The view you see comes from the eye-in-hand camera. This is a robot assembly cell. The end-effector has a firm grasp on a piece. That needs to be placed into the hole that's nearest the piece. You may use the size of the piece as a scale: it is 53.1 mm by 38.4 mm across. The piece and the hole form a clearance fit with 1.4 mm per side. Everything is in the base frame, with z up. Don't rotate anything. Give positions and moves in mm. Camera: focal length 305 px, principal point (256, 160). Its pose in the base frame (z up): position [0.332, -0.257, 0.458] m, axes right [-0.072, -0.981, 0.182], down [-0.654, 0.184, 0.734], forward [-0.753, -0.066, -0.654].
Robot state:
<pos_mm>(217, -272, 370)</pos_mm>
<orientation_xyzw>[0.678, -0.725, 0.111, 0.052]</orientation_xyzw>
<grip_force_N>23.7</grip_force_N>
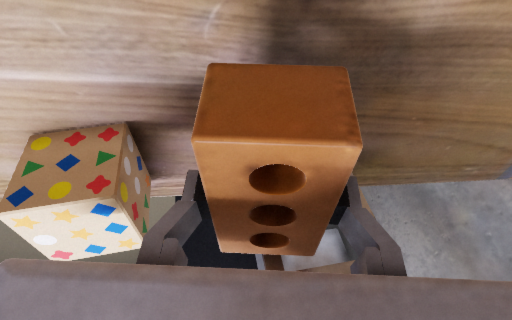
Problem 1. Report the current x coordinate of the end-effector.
217
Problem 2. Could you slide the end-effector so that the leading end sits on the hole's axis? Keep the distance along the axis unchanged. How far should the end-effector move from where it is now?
(-3, -33, 5)
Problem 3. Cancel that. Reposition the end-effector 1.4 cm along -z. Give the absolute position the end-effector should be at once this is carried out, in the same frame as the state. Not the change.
(217, -272, 356)
